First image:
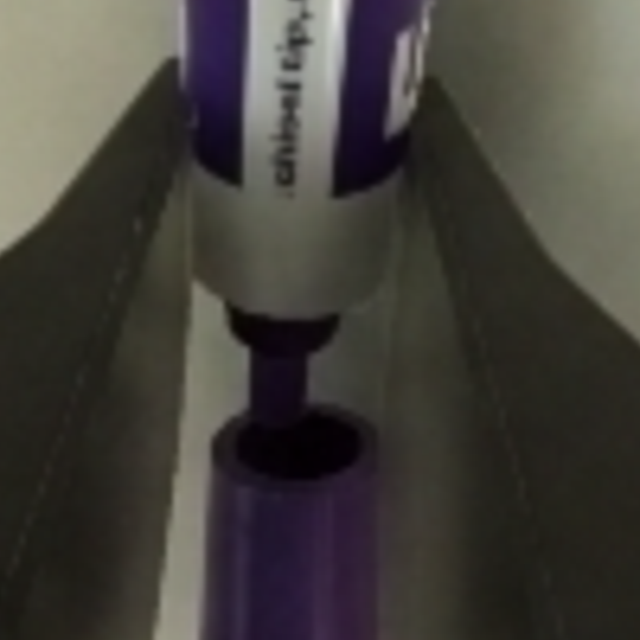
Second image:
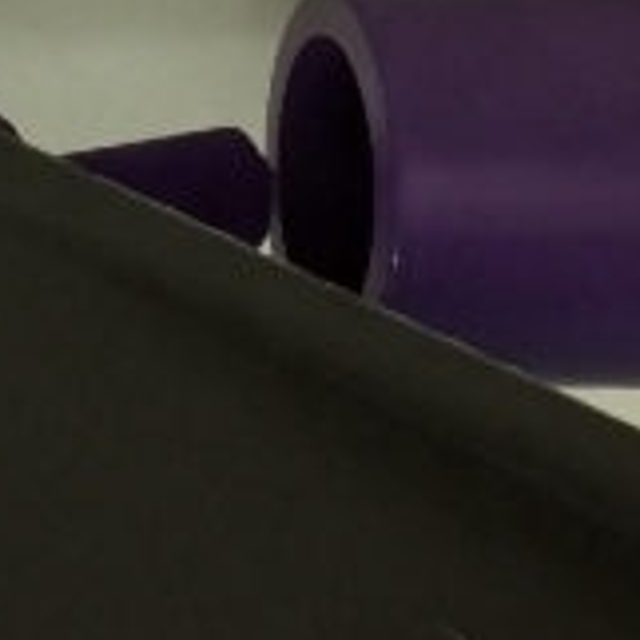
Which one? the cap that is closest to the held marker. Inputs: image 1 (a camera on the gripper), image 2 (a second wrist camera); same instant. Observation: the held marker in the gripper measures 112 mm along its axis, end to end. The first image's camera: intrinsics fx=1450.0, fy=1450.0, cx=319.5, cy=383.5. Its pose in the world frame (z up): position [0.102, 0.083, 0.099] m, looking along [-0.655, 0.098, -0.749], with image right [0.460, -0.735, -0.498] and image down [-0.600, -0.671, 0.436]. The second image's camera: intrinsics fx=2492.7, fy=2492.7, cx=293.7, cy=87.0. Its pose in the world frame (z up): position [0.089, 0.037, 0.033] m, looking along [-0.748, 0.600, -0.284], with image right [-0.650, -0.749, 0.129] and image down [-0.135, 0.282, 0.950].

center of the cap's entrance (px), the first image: (298, 444)
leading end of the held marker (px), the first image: (274, 424)
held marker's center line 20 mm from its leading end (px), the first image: (288, 242)
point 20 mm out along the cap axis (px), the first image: (299, 228)
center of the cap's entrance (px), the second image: (323, 182)
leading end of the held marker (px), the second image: (281, 181)
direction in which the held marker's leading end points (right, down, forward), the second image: [0.84, -0.14, 0.52]
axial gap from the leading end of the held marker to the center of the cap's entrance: 0.6 mm
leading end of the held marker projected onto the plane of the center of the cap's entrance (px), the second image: (297, 181)
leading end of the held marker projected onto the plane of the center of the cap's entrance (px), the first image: (274, 430)
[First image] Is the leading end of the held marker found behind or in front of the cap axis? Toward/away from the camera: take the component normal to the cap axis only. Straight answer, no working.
behind
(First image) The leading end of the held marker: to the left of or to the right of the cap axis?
left
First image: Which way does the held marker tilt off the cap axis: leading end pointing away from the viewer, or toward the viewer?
away
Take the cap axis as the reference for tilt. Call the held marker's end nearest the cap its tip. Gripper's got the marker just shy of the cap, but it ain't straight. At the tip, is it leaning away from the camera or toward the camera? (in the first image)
Away
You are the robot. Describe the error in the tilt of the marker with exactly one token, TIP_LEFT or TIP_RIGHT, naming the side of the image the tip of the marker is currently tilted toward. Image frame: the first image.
TIP_LEFT
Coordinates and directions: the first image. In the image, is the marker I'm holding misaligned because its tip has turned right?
No
